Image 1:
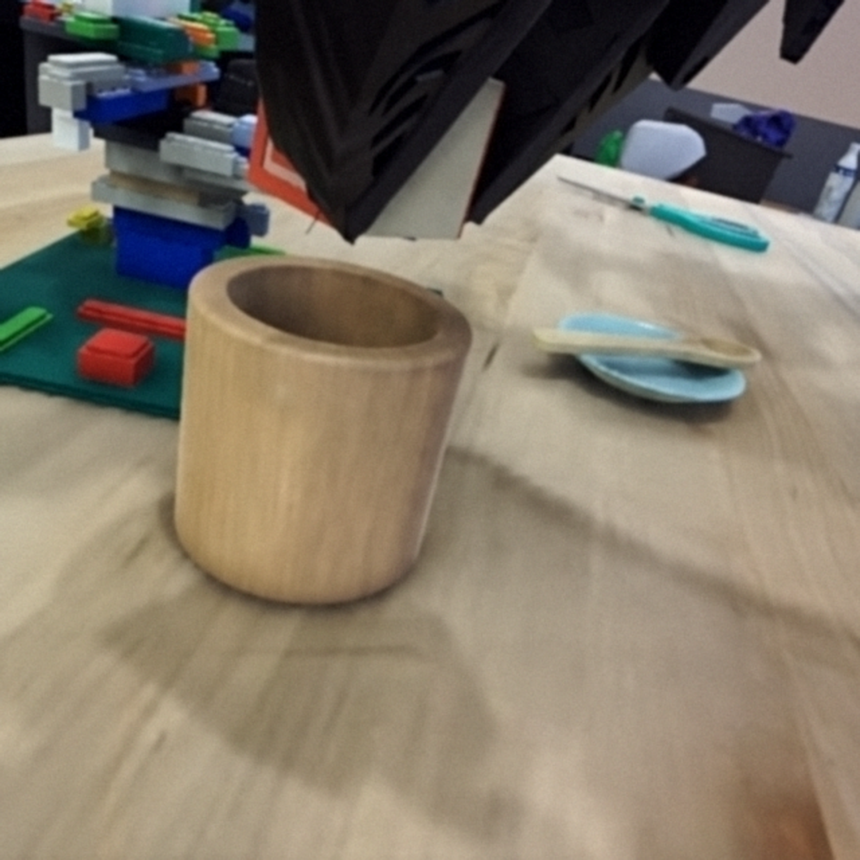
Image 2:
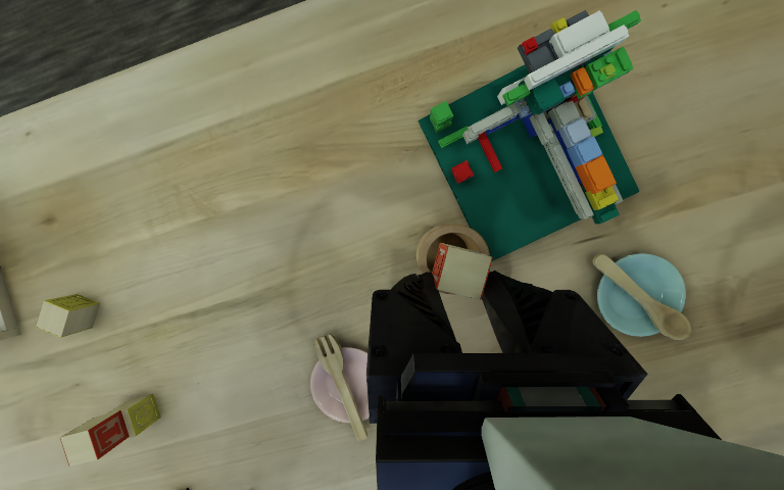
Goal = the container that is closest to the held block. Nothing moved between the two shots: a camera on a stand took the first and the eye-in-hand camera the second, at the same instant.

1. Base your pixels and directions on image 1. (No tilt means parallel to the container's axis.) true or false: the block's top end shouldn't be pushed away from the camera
true
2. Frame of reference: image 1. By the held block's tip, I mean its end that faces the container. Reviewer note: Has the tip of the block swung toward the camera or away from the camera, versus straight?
The tip has swung 1.6° toward the camera.
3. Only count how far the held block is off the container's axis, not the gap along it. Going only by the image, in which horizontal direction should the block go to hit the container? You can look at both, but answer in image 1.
Leftward
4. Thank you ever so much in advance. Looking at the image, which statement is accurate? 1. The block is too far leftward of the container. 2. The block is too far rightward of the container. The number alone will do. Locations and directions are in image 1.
2
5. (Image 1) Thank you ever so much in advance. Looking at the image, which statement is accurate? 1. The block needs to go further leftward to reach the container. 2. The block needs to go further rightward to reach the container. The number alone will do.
1
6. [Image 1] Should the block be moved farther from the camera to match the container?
Yes
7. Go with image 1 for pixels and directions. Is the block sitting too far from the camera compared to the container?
No
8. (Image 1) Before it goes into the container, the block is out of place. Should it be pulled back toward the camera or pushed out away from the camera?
Pushed out
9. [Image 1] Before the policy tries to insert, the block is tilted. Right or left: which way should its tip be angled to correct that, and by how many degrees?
Right, 4.1 degrees
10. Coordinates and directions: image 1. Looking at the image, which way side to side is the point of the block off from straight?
Left
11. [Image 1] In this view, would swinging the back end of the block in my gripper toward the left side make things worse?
No
